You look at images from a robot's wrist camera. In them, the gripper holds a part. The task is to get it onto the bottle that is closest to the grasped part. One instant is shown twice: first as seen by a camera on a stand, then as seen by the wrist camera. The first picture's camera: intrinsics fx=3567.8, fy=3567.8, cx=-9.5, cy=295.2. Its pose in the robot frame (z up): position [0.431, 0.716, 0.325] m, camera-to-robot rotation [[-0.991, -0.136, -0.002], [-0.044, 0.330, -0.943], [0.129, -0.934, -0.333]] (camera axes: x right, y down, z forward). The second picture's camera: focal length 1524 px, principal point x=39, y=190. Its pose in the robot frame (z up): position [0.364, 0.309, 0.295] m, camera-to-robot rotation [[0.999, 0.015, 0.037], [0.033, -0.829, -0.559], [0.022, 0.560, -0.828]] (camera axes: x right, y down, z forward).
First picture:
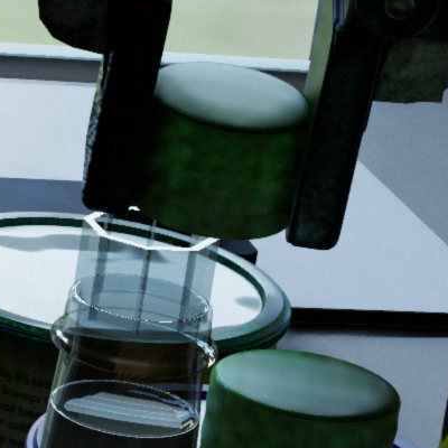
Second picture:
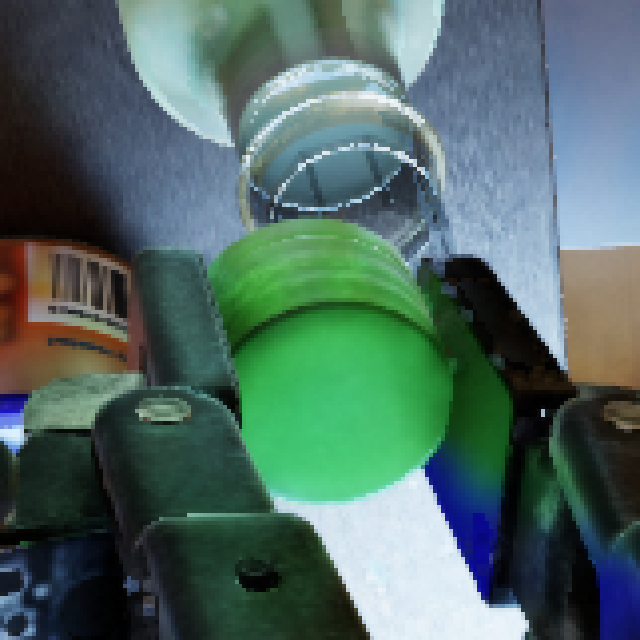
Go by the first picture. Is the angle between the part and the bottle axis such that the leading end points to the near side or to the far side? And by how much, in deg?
Far side, 6.9 deg
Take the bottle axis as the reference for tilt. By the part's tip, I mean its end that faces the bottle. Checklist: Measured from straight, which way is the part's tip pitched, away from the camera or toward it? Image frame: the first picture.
The tip is pitched 6.9° away from the camera.
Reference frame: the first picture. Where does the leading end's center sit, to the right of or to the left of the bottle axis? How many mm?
Right, 8.0 mm
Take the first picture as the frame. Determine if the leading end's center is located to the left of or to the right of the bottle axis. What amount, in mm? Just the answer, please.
Right, 8.0 mm
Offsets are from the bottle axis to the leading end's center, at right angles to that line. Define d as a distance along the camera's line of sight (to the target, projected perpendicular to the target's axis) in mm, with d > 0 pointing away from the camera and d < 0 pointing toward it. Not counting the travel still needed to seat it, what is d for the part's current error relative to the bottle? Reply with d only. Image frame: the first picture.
3.2
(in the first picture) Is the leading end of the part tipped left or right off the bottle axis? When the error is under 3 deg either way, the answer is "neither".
neither
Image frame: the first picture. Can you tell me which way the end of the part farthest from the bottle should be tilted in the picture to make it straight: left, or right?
Left
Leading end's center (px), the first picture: x=209, y=202
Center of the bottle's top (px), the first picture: x=152, y=228
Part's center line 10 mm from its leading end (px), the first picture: x=221, y=142
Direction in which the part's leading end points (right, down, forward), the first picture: [-0.15, 0.88, 0.45]
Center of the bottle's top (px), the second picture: x=371, y=274
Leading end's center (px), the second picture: x=303, y=317
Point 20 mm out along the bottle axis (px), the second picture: x=411, y=393
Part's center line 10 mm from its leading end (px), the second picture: x=318, y=367
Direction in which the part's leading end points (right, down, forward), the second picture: [0.00, -0.45, 0.89]
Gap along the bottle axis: 4.5 mm
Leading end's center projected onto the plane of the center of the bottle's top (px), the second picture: x=296, y=292
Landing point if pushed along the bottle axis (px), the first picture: x=205, y=229
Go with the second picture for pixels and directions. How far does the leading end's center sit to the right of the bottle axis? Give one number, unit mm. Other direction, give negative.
-8.6
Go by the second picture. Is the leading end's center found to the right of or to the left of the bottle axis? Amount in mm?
Left, 8.6 mm
